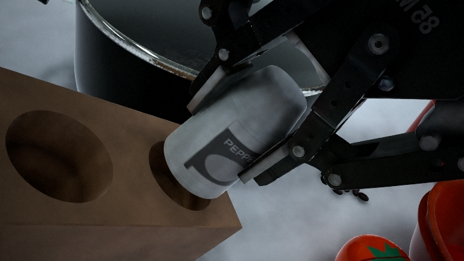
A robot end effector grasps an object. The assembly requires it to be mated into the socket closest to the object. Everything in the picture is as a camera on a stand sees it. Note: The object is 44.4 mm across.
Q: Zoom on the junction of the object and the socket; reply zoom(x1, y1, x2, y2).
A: zoom(130, 21, 370, 261)
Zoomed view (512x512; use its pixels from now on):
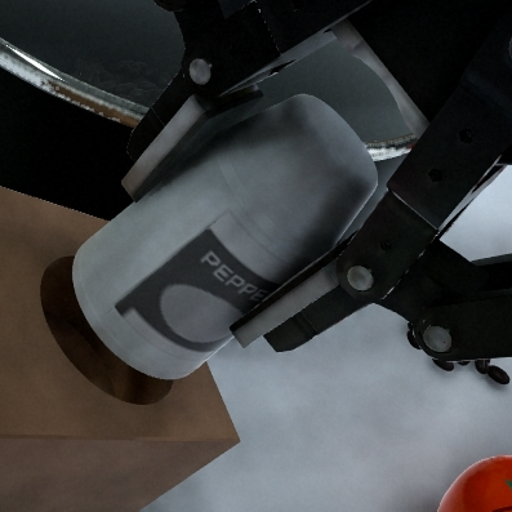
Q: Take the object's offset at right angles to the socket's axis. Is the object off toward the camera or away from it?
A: away
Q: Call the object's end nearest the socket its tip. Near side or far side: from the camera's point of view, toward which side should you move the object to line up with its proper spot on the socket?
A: Near side
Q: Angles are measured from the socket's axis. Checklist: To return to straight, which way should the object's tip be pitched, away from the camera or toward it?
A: The tip should be pitched 5° toward the camera.
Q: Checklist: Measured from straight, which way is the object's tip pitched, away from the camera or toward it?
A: The tip is pitched 5° away from the camera.
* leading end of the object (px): [140, 305]
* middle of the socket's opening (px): [111, 327]
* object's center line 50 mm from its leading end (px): [275, 193]
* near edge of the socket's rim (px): [70, 361]
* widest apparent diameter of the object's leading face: 168 px
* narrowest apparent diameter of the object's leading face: 97 px
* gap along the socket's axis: 9.6 mm
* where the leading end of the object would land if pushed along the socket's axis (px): [116, 325]
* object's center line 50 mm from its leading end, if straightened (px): [280, 189]
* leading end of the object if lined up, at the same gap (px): [135, 307]
